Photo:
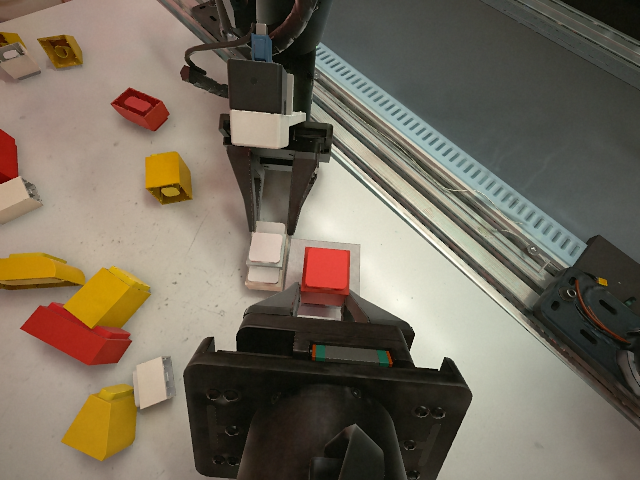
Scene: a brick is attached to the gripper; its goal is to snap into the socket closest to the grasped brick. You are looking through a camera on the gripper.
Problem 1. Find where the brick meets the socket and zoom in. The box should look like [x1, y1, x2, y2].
[270, 240, 370, 340]
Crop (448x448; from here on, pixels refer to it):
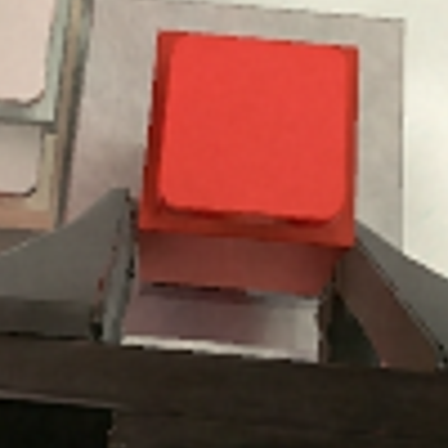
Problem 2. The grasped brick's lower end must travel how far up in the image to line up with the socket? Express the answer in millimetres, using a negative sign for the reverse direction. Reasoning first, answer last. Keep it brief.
Bottom at (235, 200), socket at (245, 206)
Gap along the axis ≈ 13.4 mm
Pushed straight in, it lands at (231, 215)
Its miss has a component of 10.0 px down in the image
Scale that way ≈ 5.18 px/mm
Offset = 10.0 / 5.18 = 1.9 mm
=> 1.9
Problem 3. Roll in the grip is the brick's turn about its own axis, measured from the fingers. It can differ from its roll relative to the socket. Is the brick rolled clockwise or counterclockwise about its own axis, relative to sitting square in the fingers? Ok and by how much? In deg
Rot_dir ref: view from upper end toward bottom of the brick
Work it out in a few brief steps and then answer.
Across its bottom, its midline runs from (148, 192) to (322, 207)
Square in the fingers, that would run from (148, 191) to (322, 208)
So it's rolled about 0°
=> 0°
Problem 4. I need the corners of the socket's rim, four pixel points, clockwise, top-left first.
(168, 117), (333, 131), (326, 300), (152, 285)
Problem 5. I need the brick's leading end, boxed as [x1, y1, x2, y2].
[139, 109, 325, 296]
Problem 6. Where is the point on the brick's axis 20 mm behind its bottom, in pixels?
(243, 168)
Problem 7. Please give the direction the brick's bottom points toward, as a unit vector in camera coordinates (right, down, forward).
[-0.06, 0.42, 0.91]
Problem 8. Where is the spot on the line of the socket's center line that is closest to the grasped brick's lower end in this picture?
(250, 189)
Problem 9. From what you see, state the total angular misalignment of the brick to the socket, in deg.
2°
